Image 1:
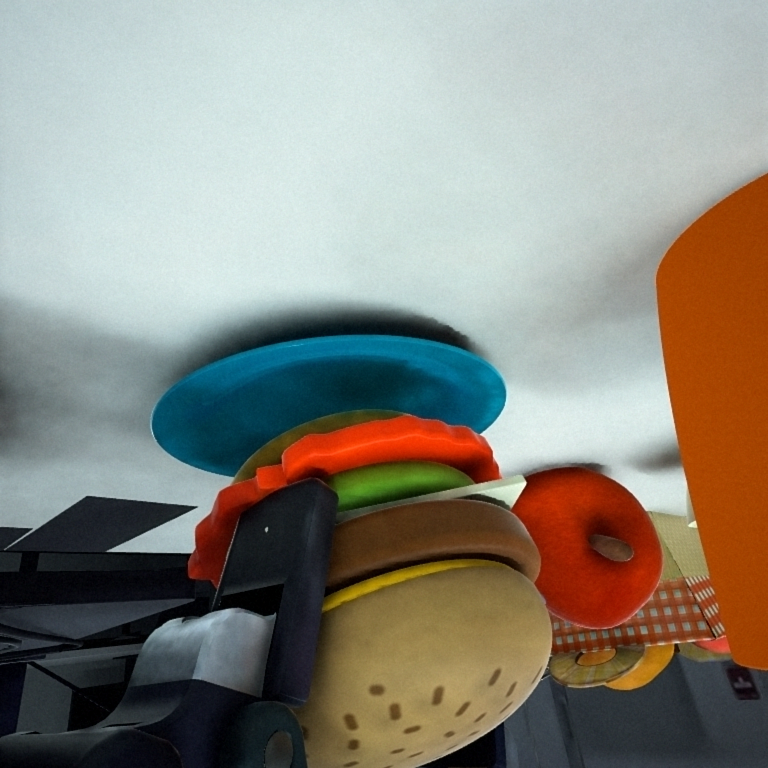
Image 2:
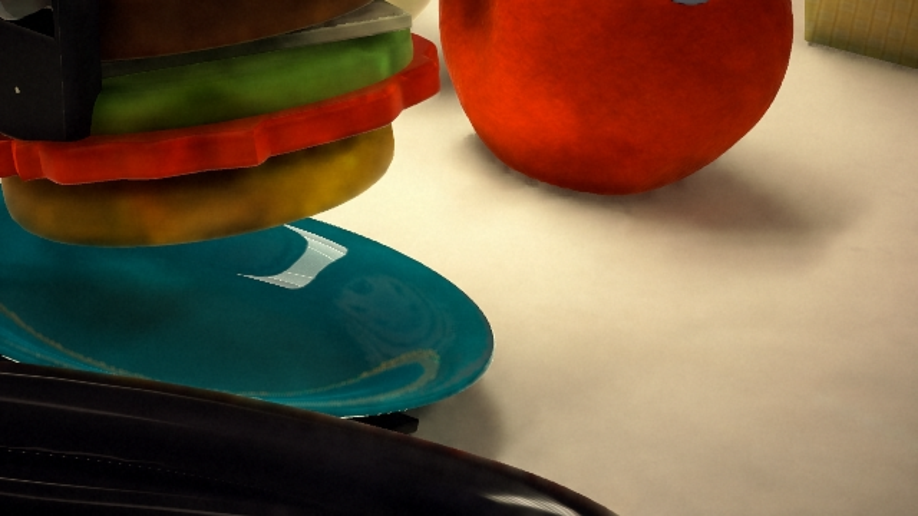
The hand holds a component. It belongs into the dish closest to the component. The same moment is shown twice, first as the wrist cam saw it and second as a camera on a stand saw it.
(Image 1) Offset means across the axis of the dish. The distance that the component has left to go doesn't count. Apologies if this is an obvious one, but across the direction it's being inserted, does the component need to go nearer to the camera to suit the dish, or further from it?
further
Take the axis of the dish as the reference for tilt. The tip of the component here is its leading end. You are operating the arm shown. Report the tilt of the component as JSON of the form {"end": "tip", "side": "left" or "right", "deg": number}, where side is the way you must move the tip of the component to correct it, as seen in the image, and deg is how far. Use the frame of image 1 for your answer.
{"end": "tip", "side": "right", "deg": 8}
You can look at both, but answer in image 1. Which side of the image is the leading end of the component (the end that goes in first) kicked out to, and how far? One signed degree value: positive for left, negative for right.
8°
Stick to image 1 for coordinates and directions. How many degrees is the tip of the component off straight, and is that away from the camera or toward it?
17°, away from the camera
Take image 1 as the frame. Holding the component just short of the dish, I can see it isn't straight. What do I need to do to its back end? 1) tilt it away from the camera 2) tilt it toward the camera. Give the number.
1
